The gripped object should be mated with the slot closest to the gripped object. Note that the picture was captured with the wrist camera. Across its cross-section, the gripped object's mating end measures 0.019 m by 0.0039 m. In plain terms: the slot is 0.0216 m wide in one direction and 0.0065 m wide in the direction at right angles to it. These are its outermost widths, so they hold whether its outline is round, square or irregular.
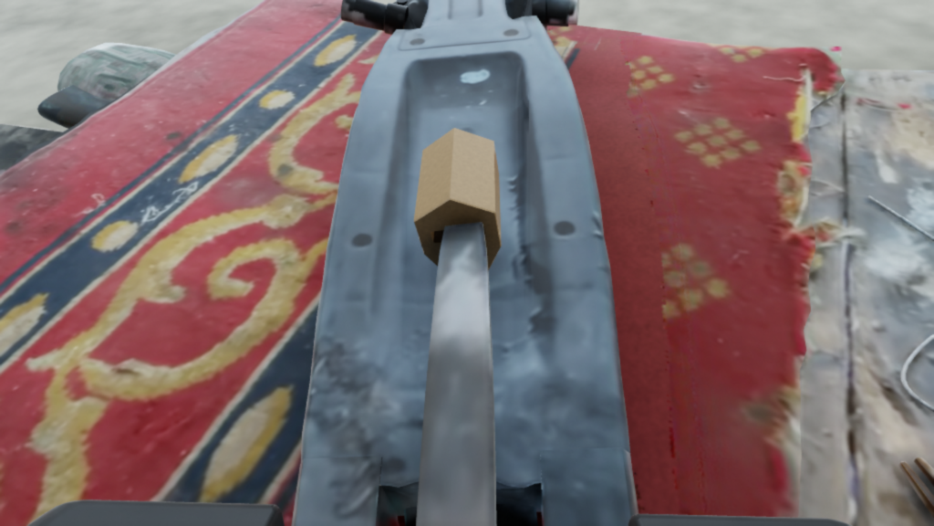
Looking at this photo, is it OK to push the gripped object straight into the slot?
No. Tilt the gripped object's back end 5° toward the camera, pivoting on its leading end. Shift the gripped object 2 mm left and 6 mm away from the camera. Then push it straight in.
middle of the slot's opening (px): x=458, y=234
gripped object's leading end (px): x=463, y=225
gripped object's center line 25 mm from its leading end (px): x=462, y=277
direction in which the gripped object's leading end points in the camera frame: [0.02, -0.78, 0.62]

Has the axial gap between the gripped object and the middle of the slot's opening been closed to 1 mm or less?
yes
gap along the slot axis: 1 mm
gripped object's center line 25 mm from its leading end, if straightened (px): x=462, y=273
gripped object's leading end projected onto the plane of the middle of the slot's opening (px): x=464, y=224
